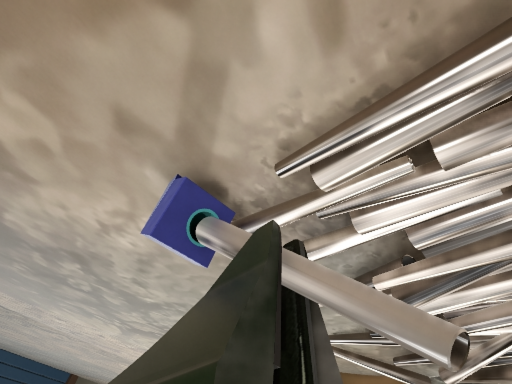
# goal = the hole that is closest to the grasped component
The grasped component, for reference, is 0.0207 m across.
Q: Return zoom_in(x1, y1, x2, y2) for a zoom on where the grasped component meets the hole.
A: zoom_in(150, 170, 260, 280)
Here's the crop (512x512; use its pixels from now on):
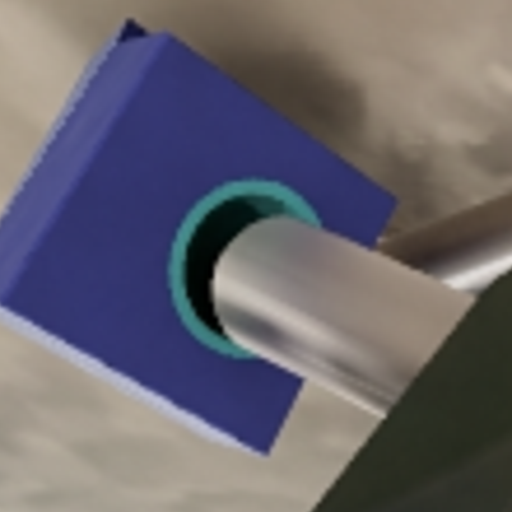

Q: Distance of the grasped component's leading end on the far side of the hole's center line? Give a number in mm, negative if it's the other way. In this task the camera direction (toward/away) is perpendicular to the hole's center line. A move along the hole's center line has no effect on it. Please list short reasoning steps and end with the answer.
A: Leading end at (278, 284), hole at (253, 268)
Gap along the axis ≈ 2.7 mm
Pushed straight in, it lands at (269, 283)
Its miss has a component of 18.3 px further from the camera
Scale that way ≈ 5.97 px/mm
Offset = 18.3 / 5.97 = 3.1 mm
=> 3.1

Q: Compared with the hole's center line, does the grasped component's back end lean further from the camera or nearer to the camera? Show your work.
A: Leading end at (278, 284)
30 mm back along its center line: (365, 326)
If it were straight, that would be at (385, 295)
The difference has a component of 15.1 px nearer to the camera
At about 6.46 px/mm, that's 15.1 / 6.46 = 2.3 mm
Its back end leans asin(2.3 / 30) = 4° that way, so its leading end points further from the camera
=> nearer

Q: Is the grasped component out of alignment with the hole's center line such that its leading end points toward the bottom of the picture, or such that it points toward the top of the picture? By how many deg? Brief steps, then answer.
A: Leading end at (278, 284)
30 mm back along its center line: (365, 326)
If it were straight, that would be at (385, 295)
The difference has a component of 32.6 px toward the bottom of the picture
At about 7.69 px/mm, that's 32.6 / 7.69 = 4.2 mm
Its back end leans asin(4.2 / 30) = 8° that way, so its leading end points toward the top of the picture
=> up, 8°

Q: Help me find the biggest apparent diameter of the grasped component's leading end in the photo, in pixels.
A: 141 px

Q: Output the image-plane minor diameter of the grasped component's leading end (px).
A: 125 px

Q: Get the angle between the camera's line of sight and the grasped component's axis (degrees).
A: 25°

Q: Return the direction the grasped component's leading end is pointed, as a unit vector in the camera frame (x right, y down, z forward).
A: [-0.51, -0.07, 0.85]
